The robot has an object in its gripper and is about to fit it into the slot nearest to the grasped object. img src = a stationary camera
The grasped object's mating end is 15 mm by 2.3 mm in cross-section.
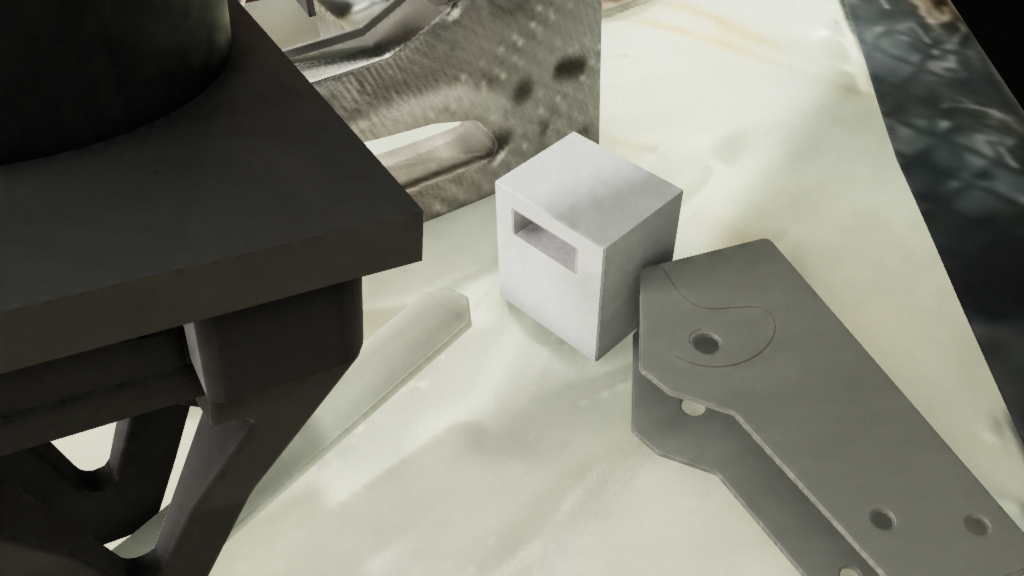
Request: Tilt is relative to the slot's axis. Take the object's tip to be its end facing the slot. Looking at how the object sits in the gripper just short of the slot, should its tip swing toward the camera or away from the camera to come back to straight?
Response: Its tip should swing 7° away from the camera.
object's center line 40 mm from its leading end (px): [322, 413]
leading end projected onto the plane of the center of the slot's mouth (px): [548, 235]
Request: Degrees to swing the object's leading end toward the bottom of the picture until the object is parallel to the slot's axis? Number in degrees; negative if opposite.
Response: +5
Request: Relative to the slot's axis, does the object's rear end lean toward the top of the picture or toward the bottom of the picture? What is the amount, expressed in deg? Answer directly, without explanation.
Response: down, 5°
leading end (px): [462, 295]
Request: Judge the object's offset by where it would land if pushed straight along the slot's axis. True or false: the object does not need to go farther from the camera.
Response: False
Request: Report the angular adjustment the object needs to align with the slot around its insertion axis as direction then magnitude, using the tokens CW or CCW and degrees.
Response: CW 4
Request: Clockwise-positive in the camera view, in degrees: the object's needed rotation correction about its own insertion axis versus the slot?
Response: 4°
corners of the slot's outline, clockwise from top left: [513, 209], [575, 248], [574, 272], [514, 233]
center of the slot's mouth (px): [543, 240]
